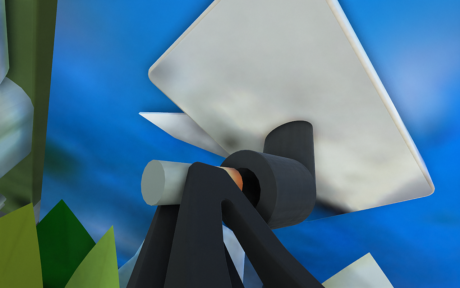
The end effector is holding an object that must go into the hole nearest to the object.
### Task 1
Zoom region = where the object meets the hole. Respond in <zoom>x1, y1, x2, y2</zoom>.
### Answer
<zoom>130, 110, 290, 270</zoom>
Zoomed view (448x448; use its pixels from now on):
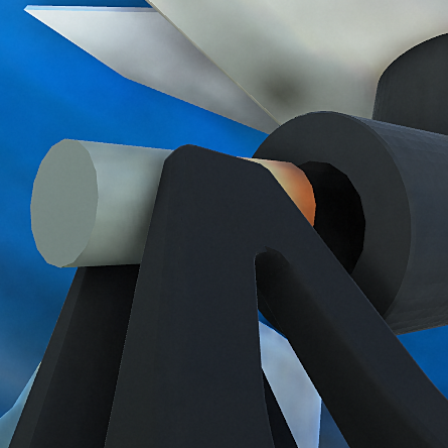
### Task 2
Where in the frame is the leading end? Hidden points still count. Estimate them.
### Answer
(279, 208)
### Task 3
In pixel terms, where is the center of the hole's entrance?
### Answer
(312, 225)
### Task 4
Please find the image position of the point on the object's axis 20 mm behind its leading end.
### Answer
(172, 205)
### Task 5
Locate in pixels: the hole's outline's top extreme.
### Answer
(313, 160)
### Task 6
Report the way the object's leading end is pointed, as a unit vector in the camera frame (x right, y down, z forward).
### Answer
[0.67, 0.14, 0.73]
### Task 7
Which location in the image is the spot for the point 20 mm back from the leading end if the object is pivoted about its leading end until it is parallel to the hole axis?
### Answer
(172, 204)
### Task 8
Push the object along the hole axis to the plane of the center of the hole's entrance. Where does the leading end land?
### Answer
(294, 208)
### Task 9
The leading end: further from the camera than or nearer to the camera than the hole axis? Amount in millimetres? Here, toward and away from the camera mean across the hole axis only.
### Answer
Further, 3 mm
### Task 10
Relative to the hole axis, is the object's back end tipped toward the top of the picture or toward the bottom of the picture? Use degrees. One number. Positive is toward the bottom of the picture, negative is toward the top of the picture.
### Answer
0
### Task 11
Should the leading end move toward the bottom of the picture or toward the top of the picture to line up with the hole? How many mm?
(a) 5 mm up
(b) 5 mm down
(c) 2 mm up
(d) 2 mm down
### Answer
d
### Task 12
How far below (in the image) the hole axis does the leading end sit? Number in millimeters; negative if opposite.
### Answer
-2
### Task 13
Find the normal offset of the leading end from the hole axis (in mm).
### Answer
4 mm
